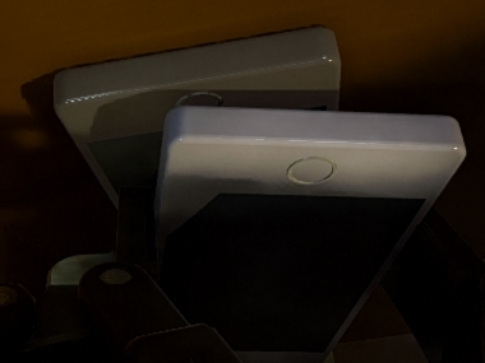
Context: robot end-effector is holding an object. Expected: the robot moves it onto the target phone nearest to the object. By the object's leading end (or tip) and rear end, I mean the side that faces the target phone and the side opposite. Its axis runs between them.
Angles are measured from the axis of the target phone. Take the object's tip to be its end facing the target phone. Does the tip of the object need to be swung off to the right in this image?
No.
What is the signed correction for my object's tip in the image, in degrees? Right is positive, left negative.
-3°
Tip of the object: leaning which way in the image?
Right
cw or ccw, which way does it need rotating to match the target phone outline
ccw
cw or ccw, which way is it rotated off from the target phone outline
cw
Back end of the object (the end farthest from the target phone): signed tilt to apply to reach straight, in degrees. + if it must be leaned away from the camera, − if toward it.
10°
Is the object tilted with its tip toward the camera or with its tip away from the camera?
It's tilted 10° with its tip away from the camera.
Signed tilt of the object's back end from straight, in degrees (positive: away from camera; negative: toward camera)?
-10°
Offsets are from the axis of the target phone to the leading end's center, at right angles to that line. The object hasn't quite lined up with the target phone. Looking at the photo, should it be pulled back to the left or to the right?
It should be pulled back to the left.
